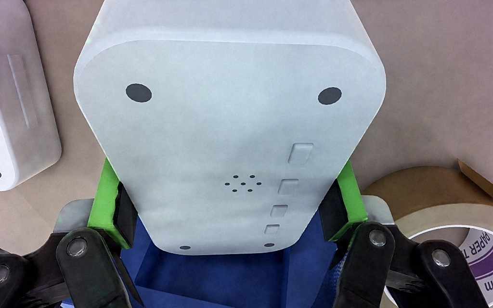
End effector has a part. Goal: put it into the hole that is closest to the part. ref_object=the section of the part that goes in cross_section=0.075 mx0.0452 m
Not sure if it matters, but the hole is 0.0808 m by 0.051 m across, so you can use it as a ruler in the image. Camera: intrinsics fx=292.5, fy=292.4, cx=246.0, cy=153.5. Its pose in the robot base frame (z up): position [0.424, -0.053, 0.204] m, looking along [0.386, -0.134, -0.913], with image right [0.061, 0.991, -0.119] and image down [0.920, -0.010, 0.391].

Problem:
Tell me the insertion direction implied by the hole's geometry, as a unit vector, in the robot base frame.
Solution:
[0.89, -0.20, -0.41]

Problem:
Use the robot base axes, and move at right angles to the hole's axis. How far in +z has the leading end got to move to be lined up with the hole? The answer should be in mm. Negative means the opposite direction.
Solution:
19.3

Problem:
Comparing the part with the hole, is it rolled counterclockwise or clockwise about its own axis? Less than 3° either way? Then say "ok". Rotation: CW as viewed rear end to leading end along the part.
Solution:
Counterclockwise

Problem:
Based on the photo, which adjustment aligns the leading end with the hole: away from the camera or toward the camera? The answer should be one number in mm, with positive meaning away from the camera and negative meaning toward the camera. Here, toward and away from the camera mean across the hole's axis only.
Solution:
-21.0

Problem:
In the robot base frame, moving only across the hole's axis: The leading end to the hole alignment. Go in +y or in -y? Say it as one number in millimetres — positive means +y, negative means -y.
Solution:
-1.2

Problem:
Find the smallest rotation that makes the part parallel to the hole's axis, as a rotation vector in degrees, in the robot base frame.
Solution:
[-1, -6, 0]

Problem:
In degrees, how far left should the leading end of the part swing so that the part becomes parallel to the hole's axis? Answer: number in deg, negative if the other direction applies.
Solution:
1

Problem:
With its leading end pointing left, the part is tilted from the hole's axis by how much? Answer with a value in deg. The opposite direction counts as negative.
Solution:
-1

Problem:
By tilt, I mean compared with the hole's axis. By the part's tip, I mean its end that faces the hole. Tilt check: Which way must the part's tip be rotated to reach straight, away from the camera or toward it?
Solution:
The tip must be rotated 6° toward the camera.

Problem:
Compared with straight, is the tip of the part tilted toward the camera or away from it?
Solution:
The tip is tilted 6° away from the camera.
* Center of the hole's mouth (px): [219, 254]
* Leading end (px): [226, 217]
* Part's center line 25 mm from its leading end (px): [227, 198]
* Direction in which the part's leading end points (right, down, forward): [-0.07, 0.59, 0.81]
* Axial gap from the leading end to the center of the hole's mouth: 5.1 mm
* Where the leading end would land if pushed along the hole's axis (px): [226, 221]
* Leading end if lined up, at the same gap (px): [219, 250]
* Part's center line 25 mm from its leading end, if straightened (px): [228, 194]
